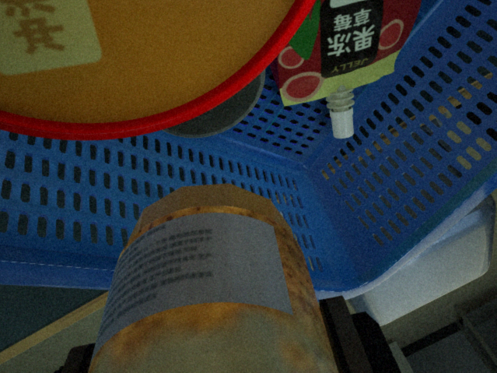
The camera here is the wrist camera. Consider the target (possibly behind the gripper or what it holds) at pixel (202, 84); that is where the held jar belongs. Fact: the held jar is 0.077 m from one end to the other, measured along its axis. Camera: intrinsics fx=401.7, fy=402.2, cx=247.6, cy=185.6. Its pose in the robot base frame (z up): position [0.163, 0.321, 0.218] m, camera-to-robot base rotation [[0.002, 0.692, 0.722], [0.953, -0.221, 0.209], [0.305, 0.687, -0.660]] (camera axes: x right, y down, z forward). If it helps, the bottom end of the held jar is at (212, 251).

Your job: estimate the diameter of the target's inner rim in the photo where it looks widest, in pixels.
124 px
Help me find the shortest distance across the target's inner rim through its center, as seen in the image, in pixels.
107 px
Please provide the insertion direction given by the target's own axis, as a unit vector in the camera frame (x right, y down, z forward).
[-0.30, -0.69, 0.66]
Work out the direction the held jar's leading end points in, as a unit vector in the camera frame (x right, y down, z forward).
[-0.09, -0.55, 0.83]
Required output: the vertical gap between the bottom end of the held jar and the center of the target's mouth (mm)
93 mm
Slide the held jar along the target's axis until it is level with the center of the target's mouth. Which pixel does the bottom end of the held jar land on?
(169, 114)
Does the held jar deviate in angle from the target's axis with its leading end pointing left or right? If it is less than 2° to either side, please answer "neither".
Right
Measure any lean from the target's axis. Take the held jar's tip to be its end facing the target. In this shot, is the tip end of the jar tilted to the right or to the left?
It's tilted to the right.
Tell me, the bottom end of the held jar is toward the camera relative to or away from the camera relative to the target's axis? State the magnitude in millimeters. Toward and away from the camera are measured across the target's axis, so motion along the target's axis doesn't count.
Away, 10 mm
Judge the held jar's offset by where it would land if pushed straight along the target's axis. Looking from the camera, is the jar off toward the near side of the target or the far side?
Far side
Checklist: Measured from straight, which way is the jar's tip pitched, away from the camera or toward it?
The tip is pitched 15.0° away from the camera.
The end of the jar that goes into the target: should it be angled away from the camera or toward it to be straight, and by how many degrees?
Toward the camera, 15.0°
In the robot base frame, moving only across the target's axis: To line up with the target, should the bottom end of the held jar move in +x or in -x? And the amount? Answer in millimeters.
-x, 14 mm
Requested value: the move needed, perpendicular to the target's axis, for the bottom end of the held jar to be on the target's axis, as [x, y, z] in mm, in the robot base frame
[-14.4, 19.3, 0.0]
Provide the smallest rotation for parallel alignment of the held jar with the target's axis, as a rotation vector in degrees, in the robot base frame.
[-12, 13, 0]
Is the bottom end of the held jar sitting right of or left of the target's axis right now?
Left
